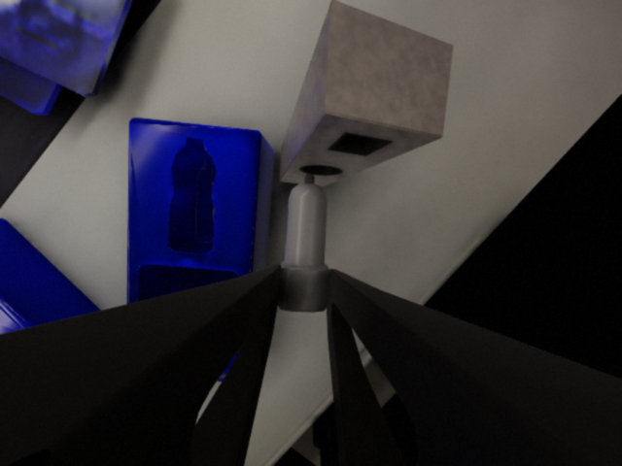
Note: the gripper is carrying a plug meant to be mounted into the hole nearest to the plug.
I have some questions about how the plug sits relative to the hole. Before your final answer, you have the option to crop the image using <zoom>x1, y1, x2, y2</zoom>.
<zoom>210, 120, 410, 320</zoom>
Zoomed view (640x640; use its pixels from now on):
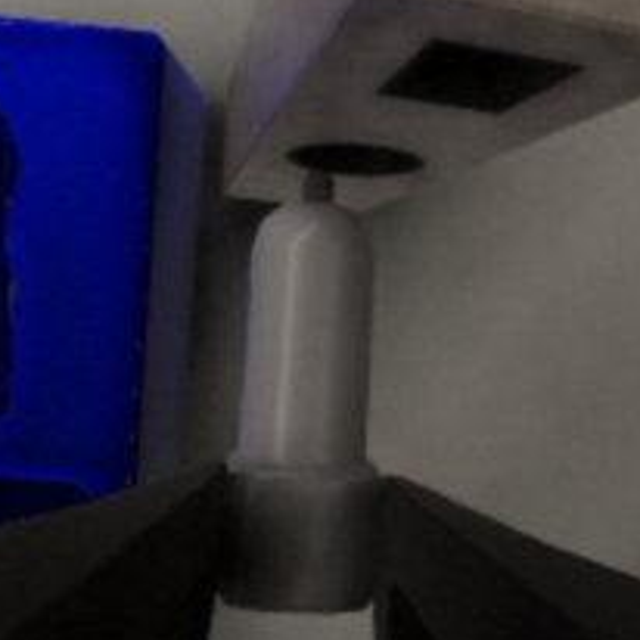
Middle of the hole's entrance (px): [354, 161]
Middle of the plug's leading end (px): [319, 170]
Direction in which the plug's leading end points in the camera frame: [0.06, -1.00, 0.02]
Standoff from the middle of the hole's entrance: 3 mm
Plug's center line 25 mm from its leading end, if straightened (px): [308, 339]
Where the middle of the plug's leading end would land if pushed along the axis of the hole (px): [320, 147]
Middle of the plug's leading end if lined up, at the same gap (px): [353, 183]
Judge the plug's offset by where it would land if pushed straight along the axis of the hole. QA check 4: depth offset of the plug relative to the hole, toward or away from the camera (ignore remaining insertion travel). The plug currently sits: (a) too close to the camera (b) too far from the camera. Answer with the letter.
a
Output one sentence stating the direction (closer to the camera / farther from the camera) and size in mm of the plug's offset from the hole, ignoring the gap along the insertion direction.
The plug is 8 mm closer to the camera.
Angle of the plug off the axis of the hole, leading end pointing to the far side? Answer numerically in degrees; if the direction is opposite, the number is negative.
6
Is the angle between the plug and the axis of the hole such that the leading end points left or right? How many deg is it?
0 degrees
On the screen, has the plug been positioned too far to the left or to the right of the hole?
It has been positioned too far to the left.
